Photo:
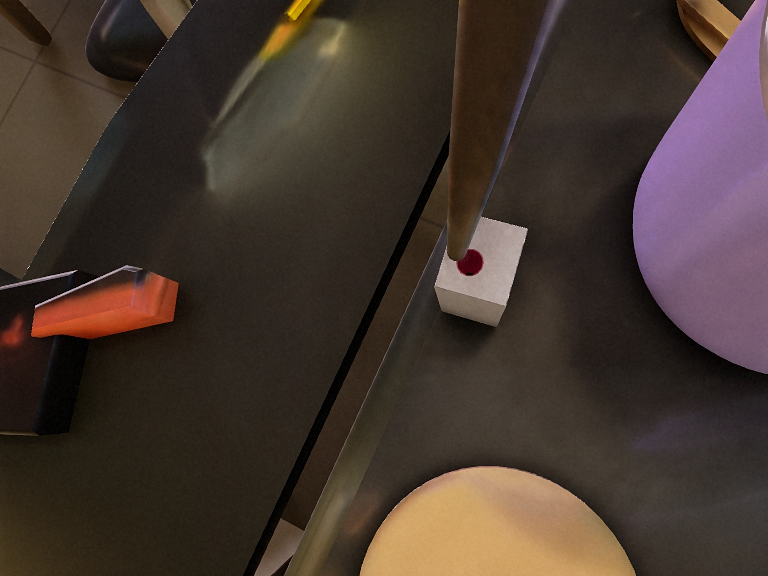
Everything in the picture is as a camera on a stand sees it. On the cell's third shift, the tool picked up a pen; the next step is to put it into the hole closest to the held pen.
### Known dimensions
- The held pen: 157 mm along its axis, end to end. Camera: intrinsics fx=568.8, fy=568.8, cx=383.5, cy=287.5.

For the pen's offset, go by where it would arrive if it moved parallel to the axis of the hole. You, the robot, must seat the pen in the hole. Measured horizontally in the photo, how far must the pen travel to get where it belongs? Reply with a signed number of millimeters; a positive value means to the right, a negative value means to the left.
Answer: +2.9 mm
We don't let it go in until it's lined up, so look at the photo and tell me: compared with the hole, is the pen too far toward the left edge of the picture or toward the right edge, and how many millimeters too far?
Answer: Toward the left edge, 2.9 mm
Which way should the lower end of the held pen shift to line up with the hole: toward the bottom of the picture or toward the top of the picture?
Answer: Up
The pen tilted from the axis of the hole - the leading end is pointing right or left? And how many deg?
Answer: Left, 3.7°
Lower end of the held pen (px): x=456, y=252
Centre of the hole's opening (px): x=469, y=262
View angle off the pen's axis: 14.3°
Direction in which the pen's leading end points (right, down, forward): [0.08, 0.18, 0.98]
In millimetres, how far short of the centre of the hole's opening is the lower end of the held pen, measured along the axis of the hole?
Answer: Can't tell exactly from nearly end-on: probably 12 to 27 mm. A side view would settle it.
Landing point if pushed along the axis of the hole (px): x=458, y=275
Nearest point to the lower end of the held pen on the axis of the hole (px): x=470, y=236
